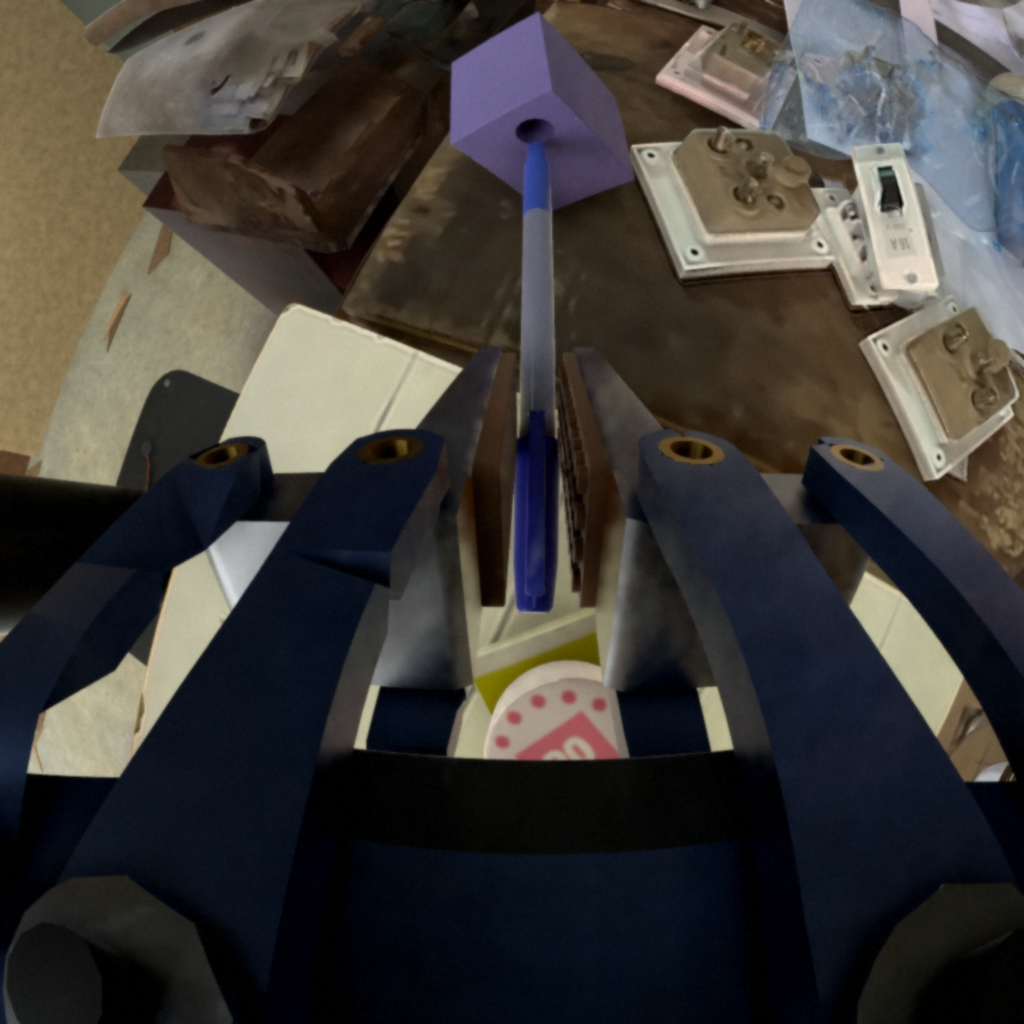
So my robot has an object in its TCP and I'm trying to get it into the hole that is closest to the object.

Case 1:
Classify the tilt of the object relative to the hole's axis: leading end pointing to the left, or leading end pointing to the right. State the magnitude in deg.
3° right
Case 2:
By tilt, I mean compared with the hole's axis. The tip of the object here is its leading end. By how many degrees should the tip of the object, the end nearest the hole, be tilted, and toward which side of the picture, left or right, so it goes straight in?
3° to the left
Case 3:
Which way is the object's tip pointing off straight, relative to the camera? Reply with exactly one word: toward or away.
away
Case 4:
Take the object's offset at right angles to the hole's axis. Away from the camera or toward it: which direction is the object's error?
Away from the camera.
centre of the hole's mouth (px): (535, 131)
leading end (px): (536, 146)
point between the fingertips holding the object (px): (537, 401)
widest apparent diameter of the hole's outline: 39 px
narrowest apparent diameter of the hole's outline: 25 px
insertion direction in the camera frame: [-0.05, -1.00, 0.04]
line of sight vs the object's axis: 34°
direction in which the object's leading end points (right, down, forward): [0.02, -0.97, 0.24]
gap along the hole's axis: 0.32 cm
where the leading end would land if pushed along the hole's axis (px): (535, 140)
